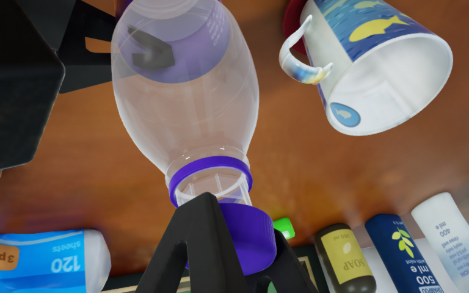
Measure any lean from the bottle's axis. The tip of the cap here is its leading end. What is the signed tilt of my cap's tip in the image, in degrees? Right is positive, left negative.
12°
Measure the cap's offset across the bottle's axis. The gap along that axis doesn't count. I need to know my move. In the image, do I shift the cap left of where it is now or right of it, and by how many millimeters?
Left of it, 2.0 mm
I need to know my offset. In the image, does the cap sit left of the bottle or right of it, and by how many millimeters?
Right of it, 2.0 mm
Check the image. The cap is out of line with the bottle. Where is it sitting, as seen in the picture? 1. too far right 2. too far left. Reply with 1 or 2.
1
